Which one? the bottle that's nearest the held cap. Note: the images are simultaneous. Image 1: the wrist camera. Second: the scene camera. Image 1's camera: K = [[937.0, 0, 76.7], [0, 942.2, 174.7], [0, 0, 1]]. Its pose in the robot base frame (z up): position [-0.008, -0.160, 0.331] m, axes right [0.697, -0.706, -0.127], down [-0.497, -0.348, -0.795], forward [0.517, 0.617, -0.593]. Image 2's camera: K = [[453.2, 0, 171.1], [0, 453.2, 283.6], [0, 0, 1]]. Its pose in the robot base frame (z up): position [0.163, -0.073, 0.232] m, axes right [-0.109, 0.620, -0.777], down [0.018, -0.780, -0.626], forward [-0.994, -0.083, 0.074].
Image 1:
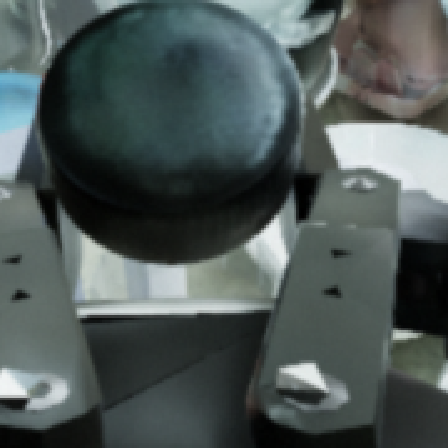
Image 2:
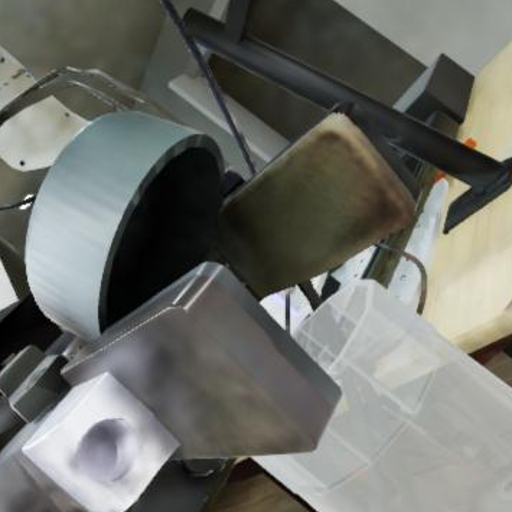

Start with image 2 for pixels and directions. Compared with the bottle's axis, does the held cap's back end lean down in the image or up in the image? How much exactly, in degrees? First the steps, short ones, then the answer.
Leading end at [171, 252]
10 mm back along its center line: [125, 232]
If it were straight, that would be at [128, 217]
The difference has a component of 13.6 px down in the image
At about 5.56 px/mm, that's 13.6 / 5.56 = 2.4 mm
Its back end leans asin(2.4 / 10) = 14° that way, so its leading end points up in the image
Answer: Down, 14°

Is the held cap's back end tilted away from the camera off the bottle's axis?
Yes

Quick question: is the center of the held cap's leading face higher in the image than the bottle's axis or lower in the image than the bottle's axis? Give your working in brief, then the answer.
Leading end at [171, 252], bottle at [298, 358]
Gap along the axis ≈ 28.3 mm
Pushed straight on, it lands at [300, 355]
Its miss has a component of 4.0 px up in the image
Scale that way ≈ 5.88 px/mm
Offset = 4.0 / 5.88 = 0.7 mm
Answer: Higher

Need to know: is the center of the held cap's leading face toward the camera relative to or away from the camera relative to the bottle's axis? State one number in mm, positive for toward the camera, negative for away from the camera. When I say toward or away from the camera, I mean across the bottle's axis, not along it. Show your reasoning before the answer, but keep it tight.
Image 2: leading end at [171, 252], bottle at [298, 358]
Image 1: leading end at [171, 151], bottle at [186, 278]
Let g be the gap along the axis, d the offset away from image 2's camera, and s the offset downward in image 2
s ≈ -0.7 mm
In image 2 it looks 27.5 mm out along the axis: 0.97 g + 0.23 d = 27.5
In image 1 it looks 20.7 mm out along the axis: 0.73 g - 0.52 d - 0.45 s = 20.7
Solving: g = 28.2 mm, d = 0.4 mm
Answer: -0.4

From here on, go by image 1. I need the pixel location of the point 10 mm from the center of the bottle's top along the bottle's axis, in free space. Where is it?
[182, 236]

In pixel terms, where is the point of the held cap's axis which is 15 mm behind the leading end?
[167, 97]

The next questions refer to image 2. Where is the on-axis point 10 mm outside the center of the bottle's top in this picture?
[251, 321]

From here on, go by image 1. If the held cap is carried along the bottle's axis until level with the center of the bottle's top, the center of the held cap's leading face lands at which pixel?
[182, 278]

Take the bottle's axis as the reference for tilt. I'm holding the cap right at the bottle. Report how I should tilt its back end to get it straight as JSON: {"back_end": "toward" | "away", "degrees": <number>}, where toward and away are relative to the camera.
{"back_end": "away", "degrees": 22}
